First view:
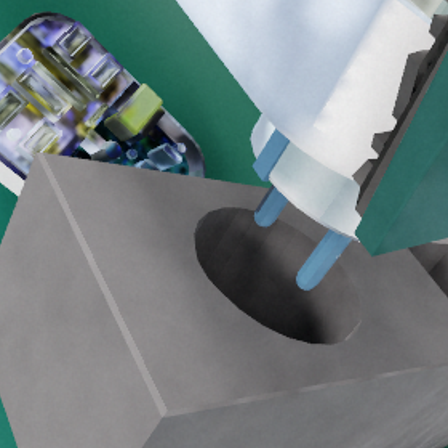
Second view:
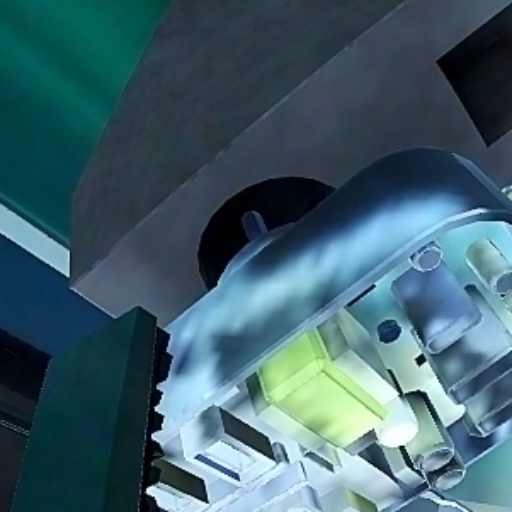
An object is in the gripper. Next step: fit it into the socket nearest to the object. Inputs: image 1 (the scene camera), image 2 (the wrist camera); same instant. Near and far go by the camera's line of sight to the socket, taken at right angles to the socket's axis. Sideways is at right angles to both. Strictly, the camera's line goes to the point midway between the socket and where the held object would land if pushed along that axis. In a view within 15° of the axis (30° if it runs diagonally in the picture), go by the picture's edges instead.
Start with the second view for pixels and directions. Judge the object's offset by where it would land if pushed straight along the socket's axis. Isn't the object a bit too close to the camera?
Yes

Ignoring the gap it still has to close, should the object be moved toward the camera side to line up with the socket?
No
